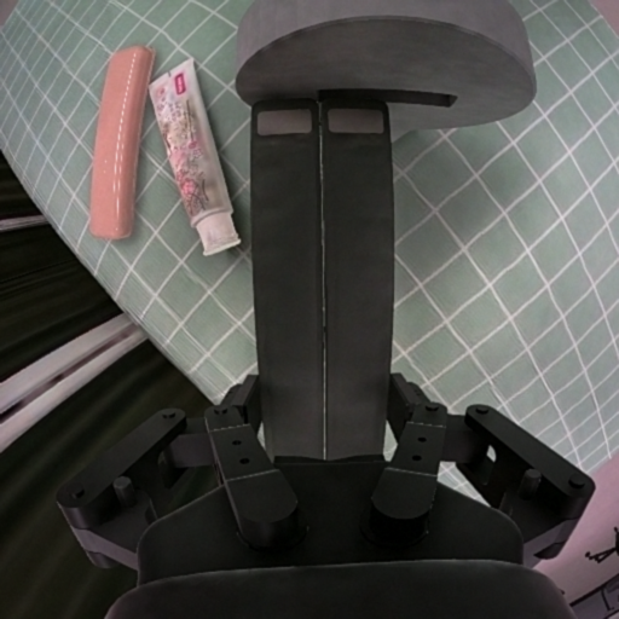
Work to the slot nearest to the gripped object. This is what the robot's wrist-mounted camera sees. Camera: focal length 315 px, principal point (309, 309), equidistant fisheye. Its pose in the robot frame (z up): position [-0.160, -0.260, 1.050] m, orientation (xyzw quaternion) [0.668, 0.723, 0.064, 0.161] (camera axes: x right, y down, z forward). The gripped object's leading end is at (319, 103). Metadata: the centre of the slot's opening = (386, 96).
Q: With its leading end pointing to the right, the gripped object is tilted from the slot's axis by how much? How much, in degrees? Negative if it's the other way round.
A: -1
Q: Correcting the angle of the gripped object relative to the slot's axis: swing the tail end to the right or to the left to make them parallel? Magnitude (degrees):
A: 1° left
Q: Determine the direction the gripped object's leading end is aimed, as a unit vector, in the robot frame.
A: [-0.99, -0.09, -0.12]
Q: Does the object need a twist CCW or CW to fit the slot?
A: It needs an 8° twist CCW.
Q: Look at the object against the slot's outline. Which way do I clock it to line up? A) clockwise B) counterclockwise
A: B
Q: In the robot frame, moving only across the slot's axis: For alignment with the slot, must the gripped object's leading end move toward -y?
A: No
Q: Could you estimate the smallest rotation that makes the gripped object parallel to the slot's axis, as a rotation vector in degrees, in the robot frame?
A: [0, 7, -1]
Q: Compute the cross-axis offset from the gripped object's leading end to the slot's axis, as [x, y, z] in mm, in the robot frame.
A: [-2.1, 29.8, 3.3]
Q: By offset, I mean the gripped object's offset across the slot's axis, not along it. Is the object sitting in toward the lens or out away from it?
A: out
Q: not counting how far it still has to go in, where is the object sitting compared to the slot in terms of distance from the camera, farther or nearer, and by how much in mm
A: farther, 4 mm
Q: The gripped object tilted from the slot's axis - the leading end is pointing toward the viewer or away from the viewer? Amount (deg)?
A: 7° away
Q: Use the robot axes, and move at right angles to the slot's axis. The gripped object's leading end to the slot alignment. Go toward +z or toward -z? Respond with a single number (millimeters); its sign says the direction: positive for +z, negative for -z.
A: 3
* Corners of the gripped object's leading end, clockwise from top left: (253, 100), (385, 98), (379, 112), (259, 113)
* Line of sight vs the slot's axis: 69°
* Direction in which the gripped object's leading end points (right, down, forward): [-0.02, -0.98, -0.19]
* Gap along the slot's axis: 3 mm
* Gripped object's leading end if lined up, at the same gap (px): (386, 101)
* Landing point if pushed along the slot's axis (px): (319, 98)
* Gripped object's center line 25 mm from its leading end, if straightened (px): (320, 155)
